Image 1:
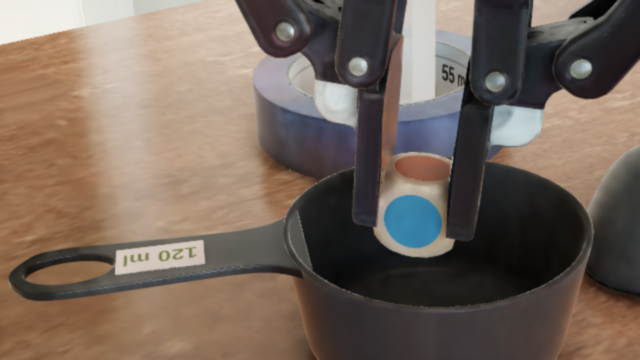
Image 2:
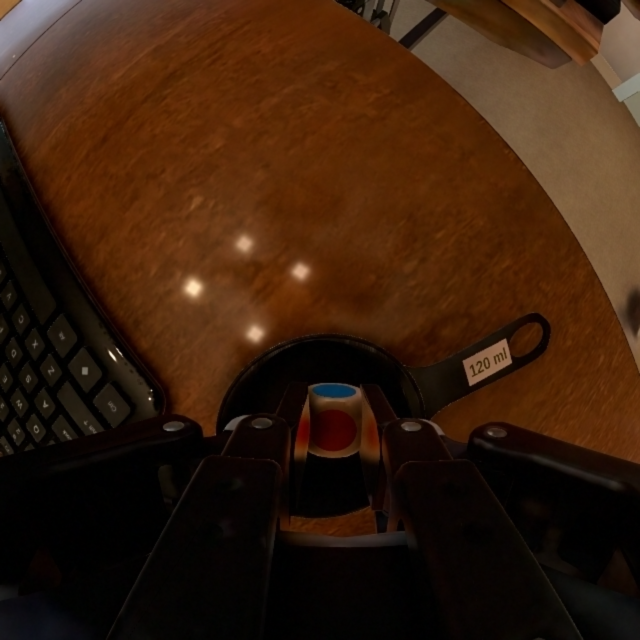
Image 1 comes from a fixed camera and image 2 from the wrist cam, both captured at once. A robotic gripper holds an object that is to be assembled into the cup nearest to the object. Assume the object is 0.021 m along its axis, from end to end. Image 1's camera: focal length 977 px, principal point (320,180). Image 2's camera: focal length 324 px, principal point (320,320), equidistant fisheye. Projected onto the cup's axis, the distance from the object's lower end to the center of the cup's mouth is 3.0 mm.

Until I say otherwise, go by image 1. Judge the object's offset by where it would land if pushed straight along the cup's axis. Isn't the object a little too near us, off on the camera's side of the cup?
Yes
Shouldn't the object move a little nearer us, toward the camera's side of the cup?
No
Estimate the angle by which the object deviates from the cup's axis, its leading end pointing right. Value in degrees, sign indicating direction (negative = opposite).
-6
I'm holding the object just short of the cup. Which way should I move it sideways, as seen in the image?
Right.
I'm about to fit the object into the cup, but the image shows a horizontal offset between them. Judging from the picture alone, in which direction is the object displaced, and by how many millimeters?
Left, 6 mm.
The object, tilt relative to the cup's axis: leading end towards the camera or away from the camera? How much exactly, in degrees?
2° towards
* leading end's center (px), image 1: (415,238)
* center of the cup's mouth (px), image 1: (436,223)
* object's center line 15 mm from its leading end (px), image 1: (421,189)
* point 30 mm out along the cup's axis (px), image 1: (437,127)
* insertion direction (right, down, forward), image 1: [0.04, 0.88, 0.47]
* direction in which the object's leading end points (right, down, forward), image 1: [-0.06, 0.89, 0.45]
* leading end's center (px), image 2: (332,408)
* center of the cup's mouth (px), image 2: (321,437)
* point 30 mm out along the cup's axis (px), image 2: (327,474)
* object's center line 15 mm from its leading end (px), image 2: (332,423)
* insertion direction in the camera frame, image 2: [-0.06, -0.04, 1.00]
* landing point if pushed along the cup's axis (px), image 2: (332,405)
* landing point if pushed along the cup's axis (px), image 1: (415,248)
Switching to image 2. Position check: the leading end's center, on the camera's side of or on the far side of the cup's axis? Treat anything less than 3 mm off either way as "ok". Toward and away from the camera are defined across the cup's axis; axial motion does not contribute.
camera's side
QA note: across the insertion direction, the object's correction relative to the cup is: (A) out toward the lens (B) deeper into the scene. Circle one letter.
B
